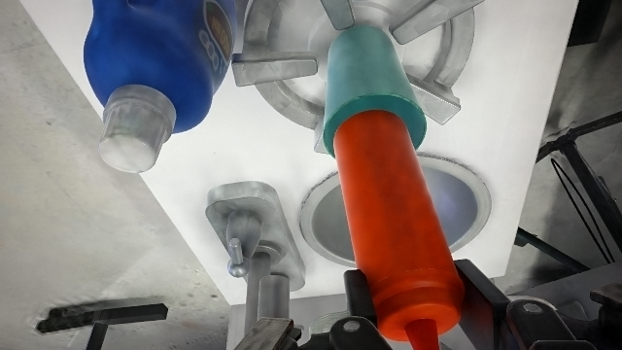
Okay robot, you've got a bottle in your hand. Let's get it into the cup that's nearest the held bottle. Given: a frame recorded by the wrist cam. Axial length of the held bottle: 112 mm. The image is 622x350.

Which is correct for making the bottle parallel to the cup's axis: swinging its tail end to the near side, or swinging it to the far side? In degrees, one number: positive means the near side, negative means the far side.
-1
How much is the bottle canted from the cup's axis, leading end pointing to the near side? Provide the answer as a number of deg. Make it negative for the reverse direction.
-1
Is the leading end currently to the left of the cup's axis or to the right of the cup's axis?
left
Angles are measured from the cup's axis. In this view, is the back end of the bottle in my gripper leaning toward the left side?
No
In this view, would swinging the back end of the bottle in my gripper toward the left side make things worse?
No
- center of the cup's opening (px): [374, 134]
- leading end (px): [370, 138]
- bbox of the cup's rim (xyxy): [325, 95, 424, 167]
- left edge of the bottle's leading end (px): [333, 146]
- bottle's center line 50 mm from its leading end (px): [392, 222]
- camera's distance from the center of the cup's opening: 21.8 cm
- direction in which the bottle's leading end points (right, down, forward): [-0.09, -0.72, 0.69]
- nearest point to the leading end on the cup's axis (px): [375, 137]
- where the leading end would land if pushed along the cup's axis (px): [369, 134]
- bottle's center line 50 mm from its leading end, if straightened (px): [383, 225]
